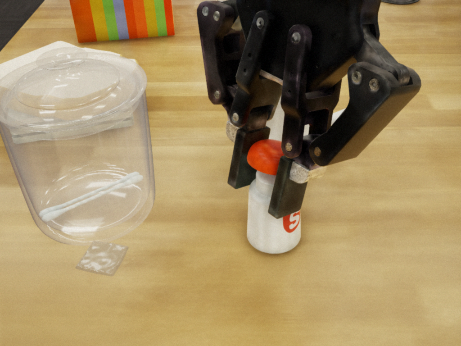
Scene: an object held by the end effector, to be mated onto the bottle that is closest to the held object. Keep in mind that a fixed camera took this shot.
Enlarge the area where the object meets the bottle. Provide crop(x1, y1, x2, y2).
crop(240, 110, 340, 210)
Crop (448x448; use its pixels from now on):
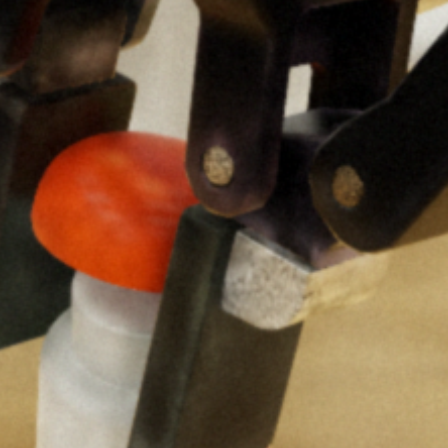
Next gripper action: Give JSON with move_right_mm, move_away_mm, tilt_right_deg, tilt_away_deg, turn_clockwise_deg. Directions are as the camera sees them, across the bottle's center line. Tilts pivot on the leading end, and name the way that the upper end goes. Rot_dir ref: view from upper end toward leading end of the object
{"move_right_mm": 1.6, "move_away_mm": 1.8, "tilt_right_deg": -10, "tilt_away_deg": -9, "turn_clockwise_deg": 0}
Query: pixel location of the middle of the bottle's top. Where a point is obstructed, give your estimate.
[154, 283]
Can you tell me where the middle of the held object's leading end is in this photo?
[143, 240]
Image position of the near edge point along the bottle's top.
[154, 335]
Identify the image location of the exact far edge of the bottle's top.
[155, 233]
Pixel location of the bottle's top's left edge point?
[70, 282]
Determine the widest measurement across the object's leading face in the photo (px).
229
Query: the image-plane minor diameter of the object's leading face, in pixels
101
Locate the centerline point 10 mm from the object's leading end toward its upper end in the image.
[157, 171]
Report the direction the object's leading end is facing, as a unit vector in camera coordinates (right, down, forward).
[-0.15, 0.87, 0.47]
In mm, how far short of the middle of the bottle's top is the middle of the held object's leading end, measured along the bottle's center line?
8 mm
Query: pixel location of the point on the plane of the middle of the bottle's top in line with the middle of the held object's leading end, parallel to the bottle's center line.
[142, 291]
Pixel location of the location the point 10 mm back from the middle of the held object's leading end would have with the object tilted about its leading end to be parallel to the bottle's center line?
[144, 176]
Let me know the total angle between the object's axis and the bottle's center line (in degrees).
14
